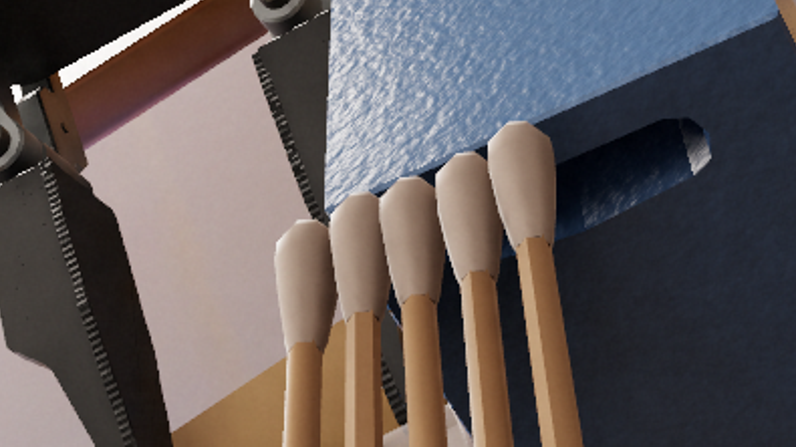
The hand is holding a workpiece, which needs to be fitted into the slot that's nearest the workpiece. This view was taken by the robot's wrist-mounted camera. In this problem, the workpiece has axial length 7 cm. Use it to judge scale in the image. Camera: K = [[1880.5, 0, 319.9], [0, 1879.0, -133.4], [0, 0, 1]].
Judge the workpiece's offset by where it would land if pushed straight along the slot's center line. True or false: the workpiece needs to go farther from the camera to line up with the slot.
True
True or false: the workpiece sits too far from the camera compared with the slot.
False
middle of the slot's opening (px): x=572, y=197
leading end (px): x=417, y=181
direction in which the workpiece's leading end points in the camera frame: [0.02, -0.41, 0.91]
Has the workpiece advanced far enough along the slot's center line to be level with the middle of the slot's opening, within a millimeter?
no
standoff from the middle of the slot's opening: 3.1 mm
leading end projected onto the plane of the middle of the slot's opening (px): x=416, y=157
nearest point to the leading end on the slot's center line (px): x=576, y=222
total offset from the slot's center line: 11.9 mm
